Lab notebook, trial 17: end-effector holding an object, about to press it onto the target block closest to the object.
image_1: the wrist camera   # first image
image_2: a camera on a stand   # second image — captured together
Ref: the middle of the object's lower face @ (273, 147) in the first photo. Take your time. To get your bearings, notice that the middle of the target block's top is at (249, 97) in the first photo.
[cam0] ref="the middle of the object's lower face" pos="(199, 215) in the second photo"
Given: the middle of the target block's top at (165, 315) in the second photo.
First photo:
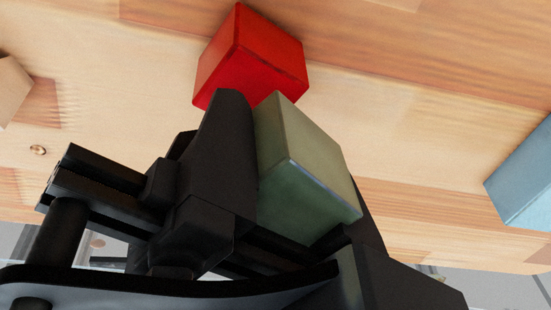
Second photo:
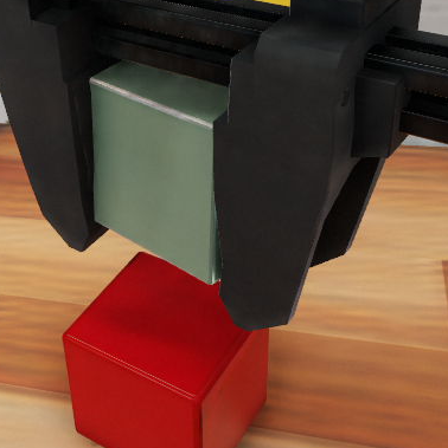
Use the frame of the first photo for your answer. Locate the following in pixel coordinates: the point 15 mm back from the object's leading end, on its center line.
(278, 182)
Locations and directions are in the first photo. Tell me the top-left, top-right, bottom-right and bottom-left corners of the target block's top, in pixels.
(234, 42), (311, 87), (262, 140), (189, 105)
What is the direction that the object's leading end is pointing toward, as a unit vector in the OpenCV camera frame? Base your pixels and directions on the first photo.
[-0.09, -0.65, 0.76]
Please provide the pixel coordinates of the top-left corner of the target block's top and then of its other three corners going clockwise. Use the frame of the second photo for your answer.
(138, 247), (272, 297), (198, 401), (58, 334)
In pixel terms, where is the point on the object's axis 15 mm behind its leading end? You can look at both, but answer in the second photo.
(201, 141)
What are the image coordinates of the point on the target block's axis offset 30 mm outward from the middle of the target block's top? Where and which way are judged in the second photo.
(158, 192)
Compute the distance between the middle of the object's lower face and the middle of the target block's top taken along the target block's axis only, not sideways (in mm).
24.4
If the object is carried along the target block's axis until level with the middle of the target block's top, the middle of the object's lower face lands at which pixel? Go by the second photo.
(202, 314)
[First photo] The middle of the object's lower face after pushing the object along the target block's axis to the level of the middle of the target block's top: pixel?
(270, 97)
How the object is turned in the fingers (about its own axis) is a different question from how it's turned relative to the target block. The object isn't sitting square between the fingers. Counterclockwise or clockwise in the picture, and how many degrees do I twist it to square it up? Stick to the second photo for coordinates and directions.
Counterclockwise, 8°
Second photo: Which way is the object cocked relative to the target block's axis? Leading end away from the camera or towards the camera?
Towards
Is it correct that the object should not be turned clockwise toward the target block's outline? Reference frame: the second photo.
Yes
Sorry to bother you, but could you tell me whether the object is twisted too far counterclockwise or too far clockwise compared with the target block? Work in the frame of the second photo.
Clockwise
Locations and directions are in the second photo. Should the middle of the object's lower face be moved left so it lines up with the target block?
Yes
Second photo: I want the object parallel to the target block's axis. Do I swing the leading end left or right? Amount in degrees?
2° right
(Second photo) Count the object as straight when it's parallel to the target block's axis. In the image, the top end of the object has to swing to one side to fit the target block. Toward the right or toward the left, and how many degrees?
Toward the left, 2°
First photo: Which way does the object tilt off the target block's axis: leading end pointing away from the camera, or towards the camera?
Away
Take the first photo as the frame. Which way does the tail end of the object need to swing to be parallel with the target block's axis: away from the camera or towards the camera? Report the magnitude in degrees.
5° away
